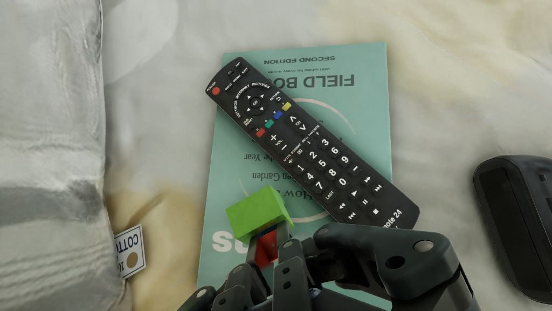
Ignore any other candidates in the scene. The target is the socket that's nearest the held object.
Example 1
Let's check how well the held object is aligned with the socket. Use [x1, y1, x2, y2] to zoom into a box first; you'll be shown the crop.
[220, 180, 320, 280]
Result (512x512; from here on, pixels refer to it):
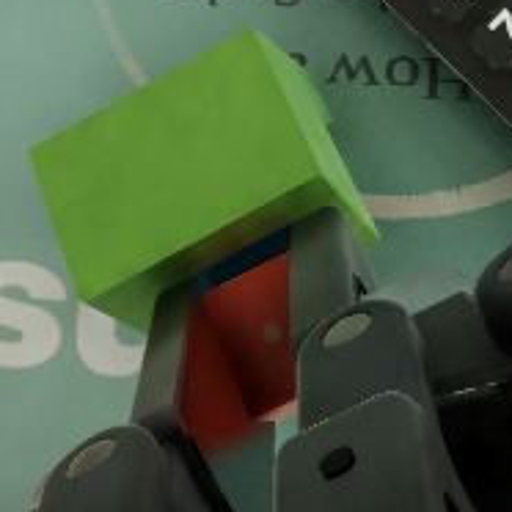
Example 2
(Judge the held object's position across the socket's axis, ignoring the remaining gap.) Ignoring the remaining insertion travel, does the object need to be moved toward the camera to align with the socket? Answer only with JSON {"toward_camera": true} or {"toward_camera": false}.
{"toward_camera": false}
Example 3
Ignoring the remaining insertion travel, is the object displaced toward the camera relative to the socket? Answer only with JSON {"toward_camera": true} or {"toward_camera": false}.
{"toward_camera": true}
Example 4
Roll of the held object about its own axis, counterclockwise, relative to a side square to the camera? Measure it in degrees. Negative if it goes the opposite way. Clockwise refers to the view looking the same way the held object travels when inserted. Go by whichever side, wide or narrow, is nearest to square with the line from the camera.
+10
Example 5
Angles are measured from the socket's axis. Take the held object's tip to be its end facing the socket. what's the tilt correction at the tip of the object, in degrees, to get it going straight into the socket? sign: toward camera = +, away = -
-8°
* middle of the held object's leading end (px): [261, 276]
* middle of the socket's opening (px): [255, 269]
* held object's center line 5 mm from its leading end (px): [276, 313]
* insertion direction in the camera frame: [-0.40, -0.74, 0.54]
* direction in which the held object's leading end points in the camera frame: [-0.40, -0.81, 0.43]
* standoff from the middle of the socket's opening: 4 mm
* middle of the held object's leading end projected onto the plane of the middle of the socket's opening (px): [249, 250]
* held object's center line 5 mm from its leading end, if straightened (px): [276, 312]
